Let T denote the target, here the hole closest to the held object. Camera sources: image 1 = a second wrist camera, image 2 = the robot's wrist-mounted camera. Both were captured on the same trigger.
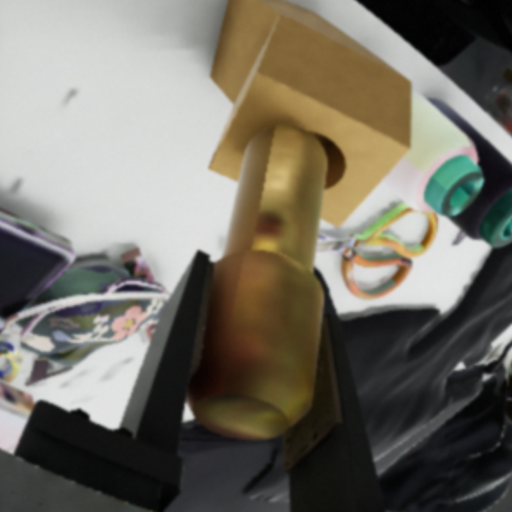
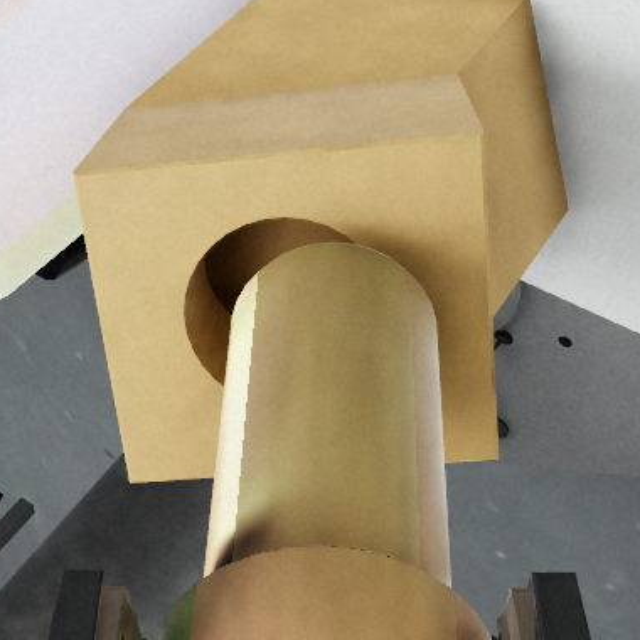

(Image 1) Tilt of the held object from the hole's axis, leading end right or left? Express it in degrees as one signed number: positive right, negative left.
-3

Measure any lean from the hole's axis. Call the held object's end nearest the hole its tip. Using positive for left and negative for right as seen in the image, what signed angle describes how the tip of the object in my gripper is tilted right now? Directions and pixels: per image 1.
3°

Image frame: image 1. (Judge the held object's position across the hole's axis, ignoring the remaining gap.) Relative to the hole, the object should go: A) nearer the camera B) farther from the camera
B

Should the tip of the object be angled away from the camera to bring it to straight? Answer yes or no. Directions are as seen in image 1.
no
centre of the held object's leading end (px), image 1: (286, 158)
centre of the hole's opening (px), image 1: (303, 162)
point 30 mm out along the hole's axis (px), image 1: (291, 216)
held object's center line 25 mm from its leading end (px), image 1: (279, 197)
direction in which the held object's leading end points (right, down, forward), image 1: [0.13, -0.68, 0.72]
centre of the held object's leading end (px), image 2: (333, 325)
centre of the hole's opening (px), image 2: (286, 315)
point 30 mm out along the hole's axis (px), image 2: (275, 398)
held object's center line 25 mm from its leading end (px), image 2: (331, 419)
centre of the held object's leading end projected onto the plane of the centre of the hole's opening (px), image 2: (333, 317)
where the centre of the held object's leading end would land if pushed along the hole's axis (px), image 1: (287, 152)
